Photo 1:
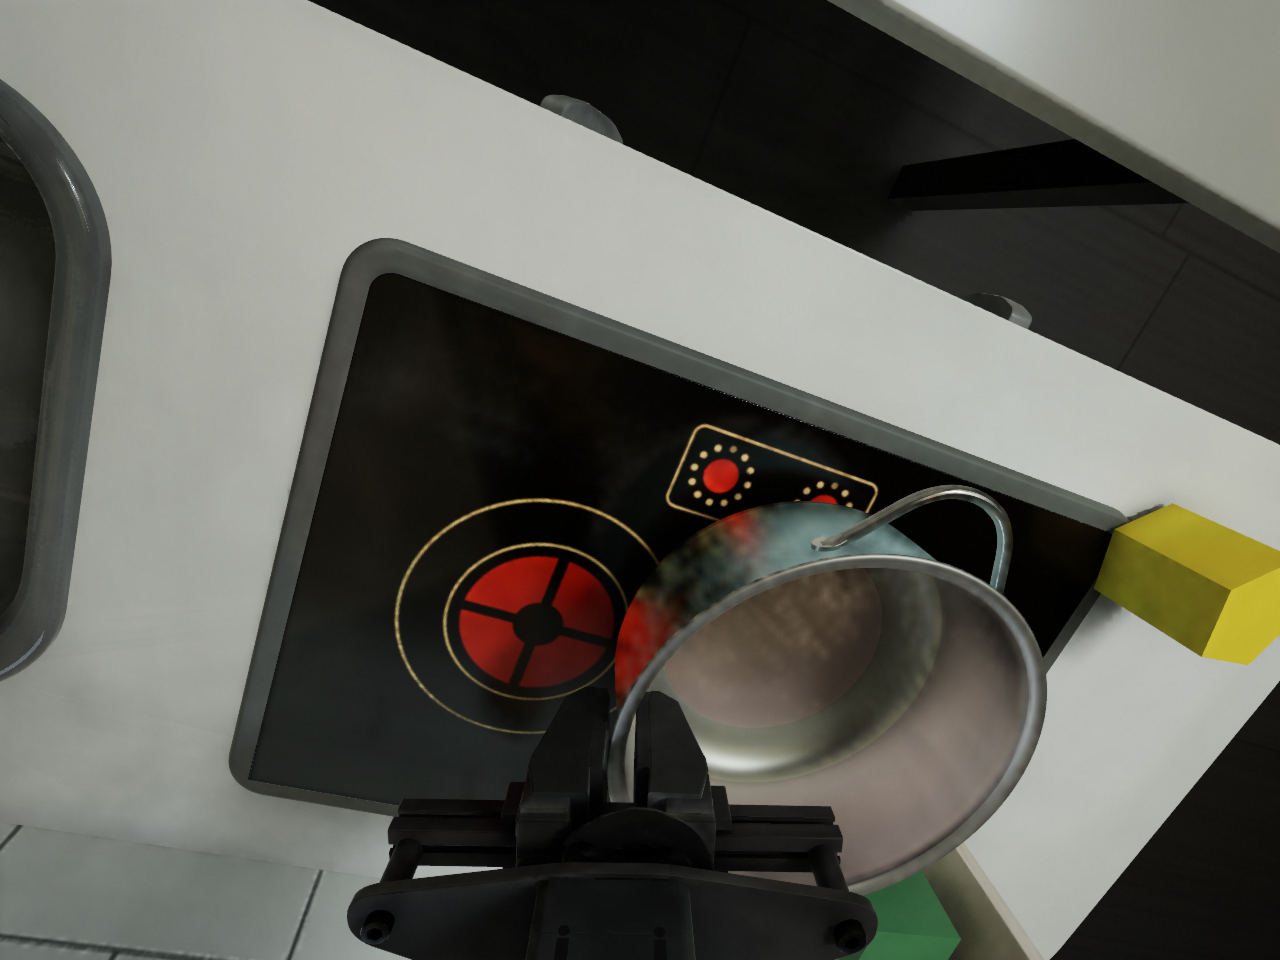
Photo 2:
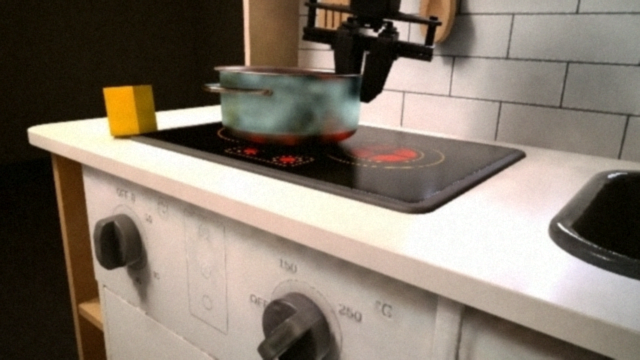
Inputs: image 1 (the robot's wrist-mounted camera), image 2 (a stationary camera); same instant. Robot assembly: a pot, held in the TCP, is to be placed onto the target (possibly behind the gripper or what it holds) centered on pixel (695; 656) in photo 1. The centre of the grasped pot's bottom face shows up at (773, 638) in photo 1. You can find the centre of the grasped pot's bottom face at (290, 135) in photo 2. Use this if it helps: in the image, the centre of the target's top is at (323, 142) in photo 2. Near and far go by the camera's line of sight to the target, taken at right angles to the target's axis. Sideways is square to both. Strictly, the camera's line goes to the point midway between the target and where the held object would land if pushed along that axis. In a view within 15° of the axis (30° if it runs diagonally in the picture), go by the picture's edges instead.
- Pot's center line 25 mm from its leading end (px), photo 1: (797, 686)
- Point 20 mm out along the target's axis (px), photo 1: (708, 694)
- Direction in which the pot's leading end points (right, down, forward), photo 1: [-0.12, -0.38, 0.92]
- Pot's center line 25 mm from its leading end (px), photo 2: (291, 104)
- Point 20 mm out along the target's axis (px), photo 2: (323, 118)
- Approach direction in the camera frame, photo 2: [-0.03, 0.96, 0.28]
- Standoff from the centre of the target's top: 5 mm
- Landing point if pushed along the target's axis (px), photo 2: (290, 141)
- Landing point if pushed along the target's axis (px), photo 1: (768, 628)
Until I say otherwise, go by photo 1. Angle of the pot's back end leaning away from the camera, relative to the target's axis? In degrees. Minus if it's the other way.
1
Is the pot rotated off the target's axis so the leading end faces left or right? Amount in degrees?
1 degree right
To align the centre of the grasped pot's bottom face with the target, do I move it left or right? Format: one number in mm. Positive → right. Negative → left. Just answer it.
-27
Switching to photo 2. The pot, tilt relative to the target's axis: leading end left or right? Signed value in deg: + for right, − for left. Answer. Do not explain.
-1
